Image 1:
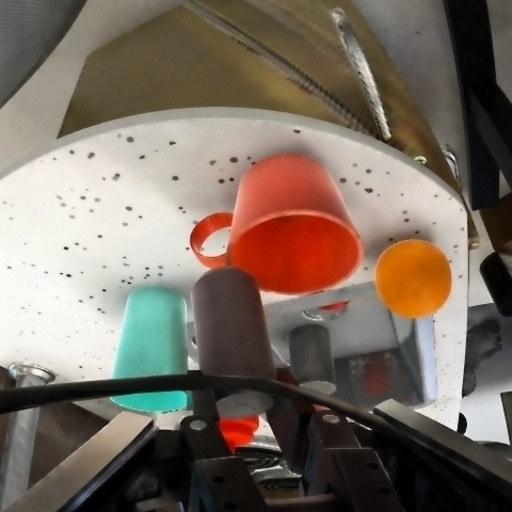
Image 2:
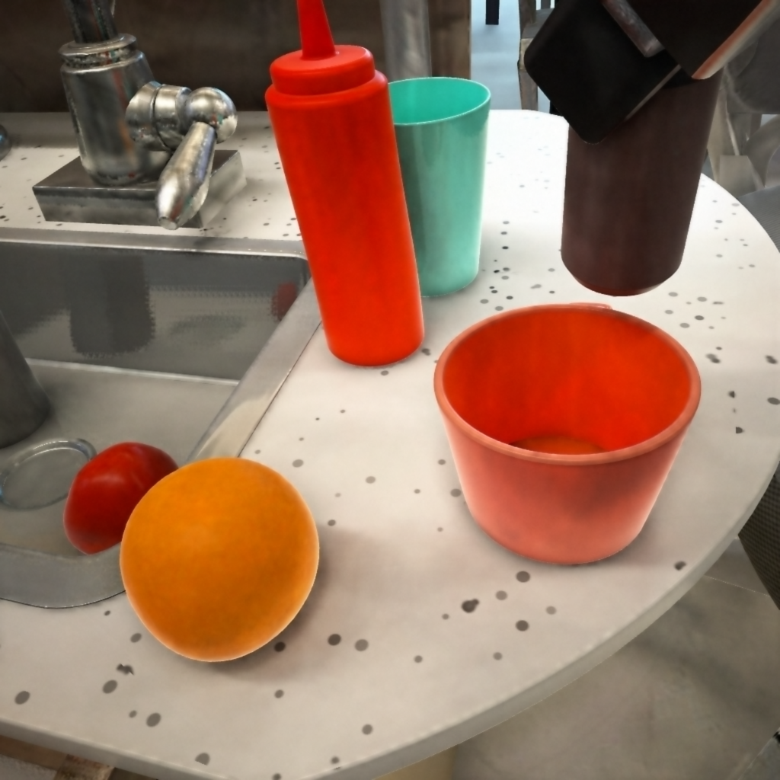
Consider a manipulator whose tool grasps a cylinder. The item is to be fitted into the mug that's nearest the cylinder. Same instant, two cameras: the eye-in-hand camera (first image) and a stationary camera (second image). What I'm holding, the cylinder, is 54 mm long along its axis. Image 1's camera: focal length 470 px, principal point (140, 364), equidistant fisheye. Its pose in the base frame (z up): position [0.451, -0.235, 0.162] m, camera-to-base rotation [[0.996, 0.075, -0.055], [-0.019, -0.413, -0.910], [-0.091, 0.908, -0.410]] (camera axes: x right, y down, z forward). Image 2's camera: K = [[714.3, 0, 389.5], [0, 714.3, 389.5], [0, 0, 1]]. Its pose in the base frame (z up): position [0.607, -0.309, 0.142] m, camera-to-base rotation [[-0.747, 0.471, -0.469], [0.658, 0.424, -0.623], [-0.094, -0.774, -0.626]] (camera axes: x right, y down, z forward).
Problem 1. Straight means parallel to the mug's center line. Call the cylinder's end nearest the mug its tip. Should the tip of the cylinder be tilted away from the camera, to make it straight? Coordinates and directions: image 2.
No

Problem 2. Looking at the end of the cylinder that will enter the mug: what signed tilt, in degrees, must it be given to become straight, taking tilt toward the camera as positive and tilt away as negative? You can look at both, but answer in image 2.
9°

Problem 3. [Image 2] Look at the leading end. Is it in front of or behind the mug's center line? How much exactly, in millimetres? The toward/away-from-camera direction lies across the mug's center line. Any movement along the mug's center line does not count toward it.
28 mm behind

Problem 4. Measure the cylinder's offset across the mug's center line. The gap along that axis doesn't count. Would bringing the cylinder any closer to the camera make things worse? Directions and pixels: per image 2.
No

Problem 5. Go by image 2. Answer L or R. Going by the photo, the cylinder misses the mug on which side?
R
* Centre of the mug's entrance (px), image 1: (295, 258)
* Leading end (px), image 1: (223, 284)
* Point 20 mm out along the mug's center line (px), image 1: (299, 298)
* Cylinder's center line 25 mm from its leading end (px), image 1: (232, 335)
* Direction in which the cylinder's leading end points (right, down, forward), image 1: [-0.03, -0.87, 0.50]
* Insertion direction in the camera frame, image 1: [0.09, -0.91, 0.41]
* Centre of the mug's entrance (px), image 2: (561, 372)
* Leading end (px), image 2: (618, 265)
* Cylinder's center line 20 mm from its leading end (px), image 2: (628, 192)
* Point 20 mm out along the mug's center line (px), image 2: (567, 296)
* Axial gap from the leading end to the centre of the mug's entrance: 12 mm
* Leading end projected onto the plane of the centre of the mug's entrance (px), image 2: (613, 307)
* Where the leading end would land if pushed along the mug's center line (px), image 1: (223, 261)
